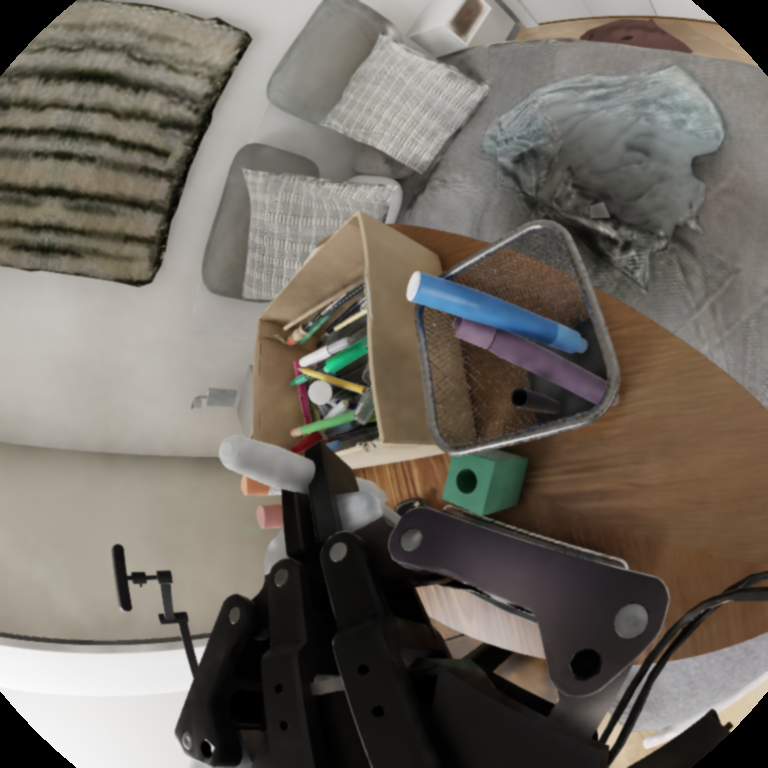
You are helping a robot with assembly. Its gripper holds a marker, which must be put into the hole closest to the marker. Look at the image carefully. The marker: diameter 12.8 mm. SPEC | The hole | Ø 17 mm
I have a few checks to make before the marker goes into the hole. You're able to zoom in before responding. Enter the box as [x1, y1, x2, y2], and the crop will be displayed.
[340, 380, 500, 540]
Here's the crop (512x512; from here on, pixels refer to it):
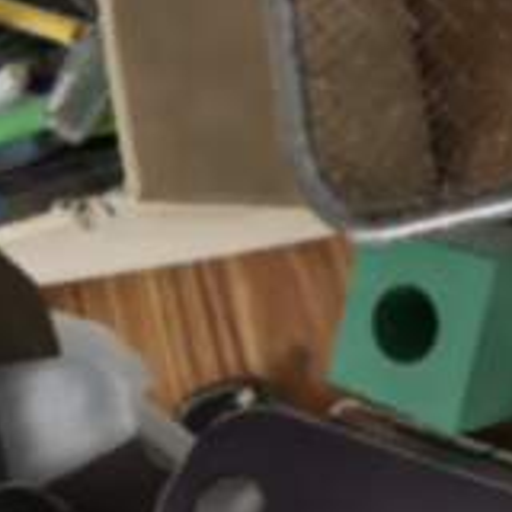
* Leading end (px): [147, 382]
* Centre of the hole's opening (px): [404, 324]
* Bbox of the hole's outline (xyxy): [372, 284, 438, 364]
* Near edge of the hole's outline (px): [438, 318]
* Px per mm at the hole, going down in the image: 4.7
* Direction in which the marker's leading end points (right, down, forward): [0.35, 0.40, 0.85]
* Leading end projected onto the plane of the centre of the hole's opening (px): [403, 347]
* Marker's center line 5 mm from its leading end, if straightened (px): [123, 384]
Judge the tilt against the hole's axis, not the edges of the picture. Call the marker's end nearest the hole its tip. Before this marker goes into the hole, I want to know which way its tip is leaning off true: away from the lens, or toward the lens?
Away from the lens
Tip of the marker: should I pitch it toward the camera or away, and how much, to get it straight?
Toward, 29°
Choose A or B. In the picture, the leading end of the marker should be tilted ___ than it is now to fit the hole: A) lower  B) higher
B
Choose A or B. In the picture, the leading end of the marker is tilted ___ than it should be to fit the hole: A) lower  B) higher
A
